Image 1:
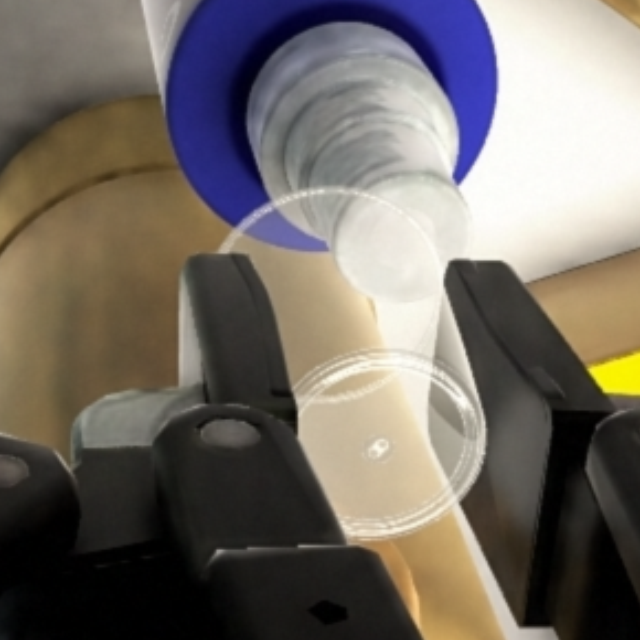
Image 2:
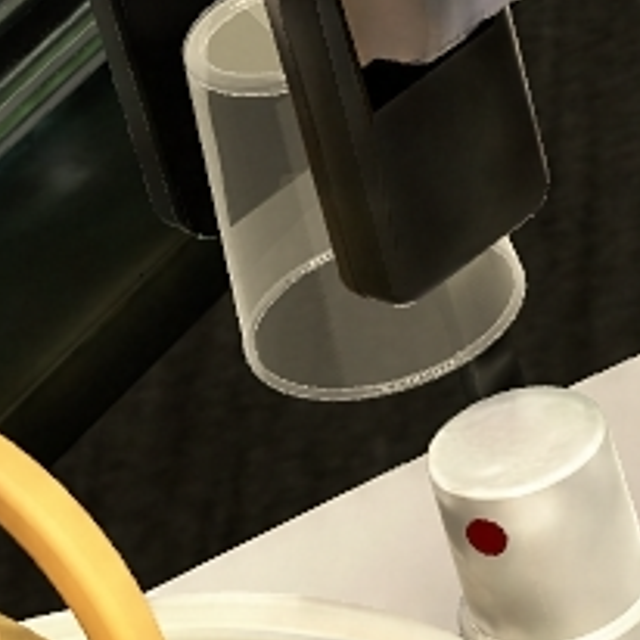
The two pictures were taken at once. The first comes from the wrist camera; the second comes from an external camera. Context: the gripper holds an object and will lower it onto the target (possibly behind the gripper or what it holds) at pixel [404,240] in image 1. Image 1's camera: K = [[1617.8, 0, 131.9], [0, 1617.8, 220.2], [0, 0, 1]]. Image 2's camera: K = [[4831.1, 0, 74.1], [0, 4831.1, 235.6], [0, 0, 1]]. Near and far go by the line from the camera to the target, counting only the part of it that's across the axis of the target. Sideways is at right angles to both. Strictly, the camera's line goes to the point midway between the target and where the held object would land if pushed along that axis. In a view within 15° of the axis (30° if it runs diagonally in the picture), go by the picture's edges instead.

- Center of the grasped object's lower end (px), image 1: [324, 296]
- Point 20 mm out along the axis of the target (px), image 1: [440, 314]
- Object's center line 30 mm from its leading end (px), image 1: [372, 433]
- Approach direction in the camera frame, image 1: [-0.05, -0.40, 0.92]
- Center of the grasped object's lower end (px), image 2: [385, 314]
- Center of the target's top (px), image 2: [514, 438]
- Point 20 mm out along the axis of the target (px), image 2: [461, 265]
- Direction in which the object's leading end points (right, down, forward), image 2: [0.29, 0.82, 0.49]
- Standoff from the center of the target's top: 12 mm
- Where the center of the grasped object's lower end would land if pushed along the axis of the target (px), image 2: [417, 418]
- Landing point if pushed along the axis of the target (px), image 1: [308, 252]
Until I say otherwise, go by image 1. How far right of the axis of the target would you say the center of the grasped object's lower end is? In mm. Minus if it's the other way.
-11
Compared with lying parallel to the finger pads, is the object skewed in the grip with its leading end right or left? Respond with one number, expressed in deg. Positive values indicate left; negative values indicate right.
0
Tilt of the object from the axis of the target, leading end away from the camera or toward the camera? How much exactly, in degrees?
0°
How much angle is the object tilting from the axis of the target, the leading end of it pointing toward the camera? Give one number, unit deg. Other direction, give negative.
0
